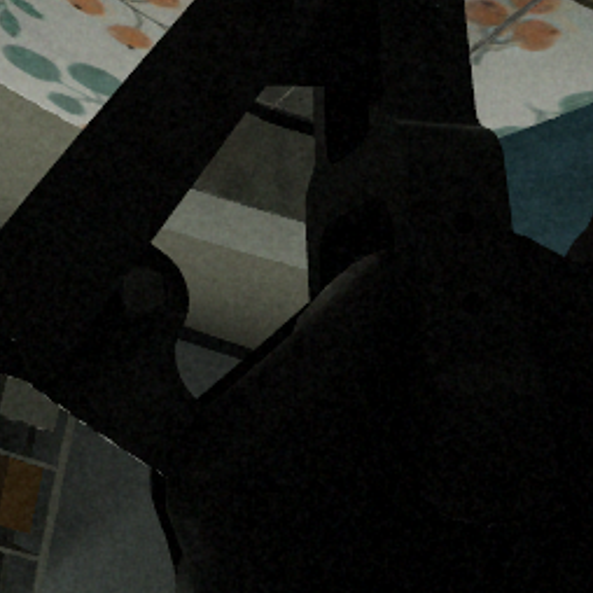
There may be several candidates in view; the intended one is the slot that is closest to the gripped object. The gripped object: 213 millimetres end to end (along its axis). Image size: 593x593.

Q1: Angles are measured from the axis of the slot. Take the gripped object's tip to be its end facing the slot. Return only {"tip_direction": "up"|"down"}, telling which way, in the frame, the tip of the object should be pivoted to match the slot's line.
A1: {"tip_direction": "down"}
